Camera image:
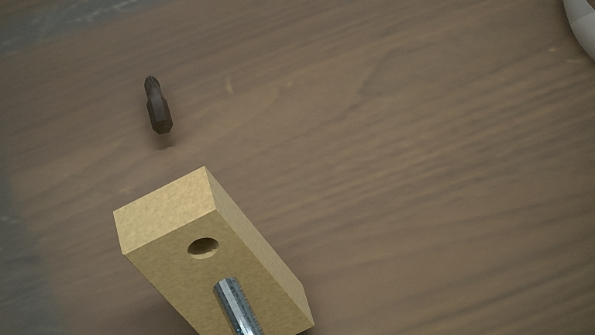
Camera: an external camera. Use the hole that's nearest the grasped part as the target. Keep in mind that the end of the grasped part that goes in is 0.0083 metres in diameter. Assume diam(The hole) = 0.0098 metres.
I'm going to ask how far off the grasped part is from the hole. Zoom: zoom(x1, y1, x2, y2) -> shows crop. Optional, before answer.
zoom(110, 175, 270, 335)
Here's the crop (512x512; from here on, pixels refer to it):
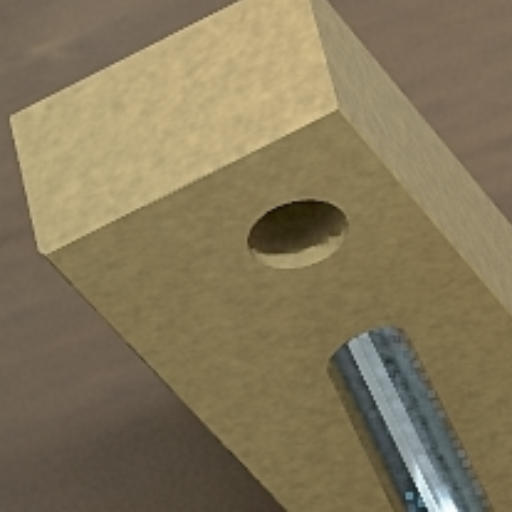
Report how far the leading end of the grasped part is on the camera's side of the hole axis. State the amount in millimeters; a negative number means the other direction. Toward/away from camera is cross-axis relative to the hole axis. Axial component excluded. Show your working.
Leading end at (367, 352), hole at (298, 234)
Gap along the axis ≈ 17.2 mm
Pushed straight in, it lands at (330, 213)
Its miss has a component of 11.3 px towards the camera
Scale that way ≈ 6.73 px/mm
Offset = 11.3 / 6.73 = 1.7 mm
Answer: 1.7
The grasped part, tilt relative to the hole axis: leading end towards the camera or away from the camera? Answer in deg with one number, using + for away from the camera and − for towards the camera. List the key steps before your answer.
If it were straight, the grasped part would be seen about 52° from end-on
It's seen about 62° from end-on
Its rear end leans 62 - 52 = 10° away from the camera, so its leading end points towards the camera
Answer: -10
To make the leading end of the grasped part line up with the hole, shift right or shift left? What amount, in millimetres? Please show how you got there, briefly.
Leading end at (367, 352), hole at (298, 234)
Gap along the axis ≈ 17.2 mm
Pushed straight in, it lands at (330, 213)
Its miss has a component of 36.6 px right
Scale that way ≈ 10.55 px/mm
Offset = 36.6 / 10.55 = 3.5 mm
Answer: 3.5 mm left
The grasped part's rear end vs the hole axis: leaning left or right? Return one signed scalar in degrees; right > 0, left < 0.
10
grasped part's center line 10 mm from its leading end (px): (409, 439)
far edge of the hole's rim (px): (306, 265)
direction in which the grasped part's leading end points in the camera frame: [-0.41, -0.76, 0.50]
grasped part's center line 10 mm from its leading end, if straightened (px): (389, 435)
